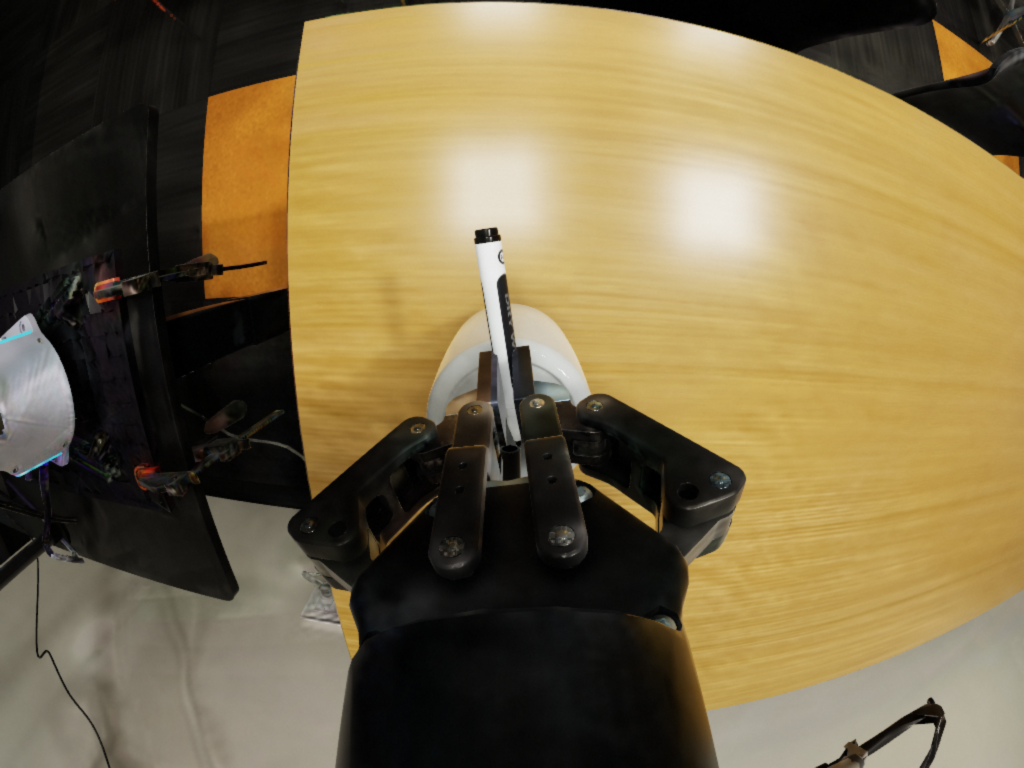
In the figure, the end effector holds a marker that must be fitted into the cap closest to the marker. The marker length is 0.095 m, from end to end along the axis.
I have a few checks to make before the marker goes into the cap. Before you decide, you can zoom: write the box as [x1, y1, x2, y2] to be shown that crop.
[470, 370, 570, 470]
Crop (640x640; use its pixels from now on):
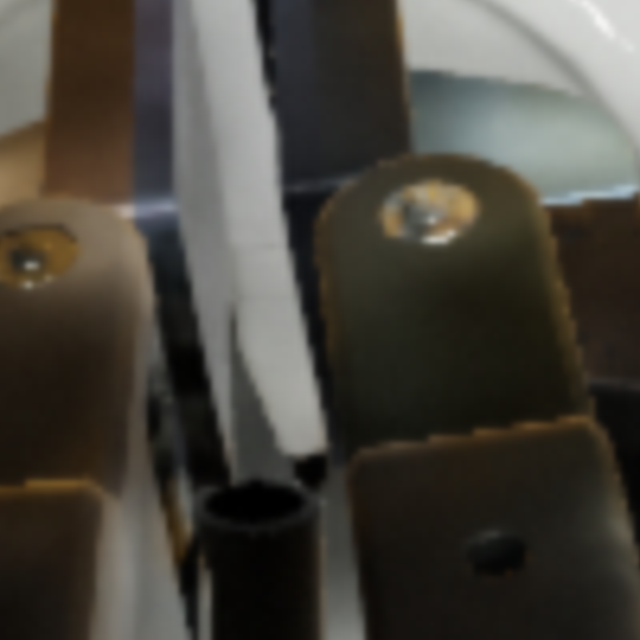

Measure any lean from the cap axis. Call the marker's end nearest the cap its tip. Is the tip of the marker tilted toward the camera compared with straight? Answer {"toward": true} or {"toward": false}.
{"toward": false}

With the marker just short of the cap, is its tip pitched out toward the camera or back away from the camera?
Back away from the camera

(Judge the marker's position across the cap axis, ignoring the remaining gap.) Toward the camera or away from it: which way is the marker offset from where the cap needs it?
Toward

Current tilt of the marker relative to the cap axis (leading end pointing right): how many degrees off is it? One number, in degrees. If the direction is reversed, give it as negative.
7
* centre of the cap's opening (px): x=254, y=503
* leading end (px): x=314, y=493
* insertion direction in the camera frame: [0.02, 0.96, 0.28]
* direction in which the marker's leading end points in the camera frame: [0.14, 0.93, 0.35]
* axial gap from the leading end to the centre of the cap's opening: 3.9 mm
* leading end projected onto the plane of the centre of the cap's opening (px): x=315, y=544
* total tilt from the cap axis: 8°
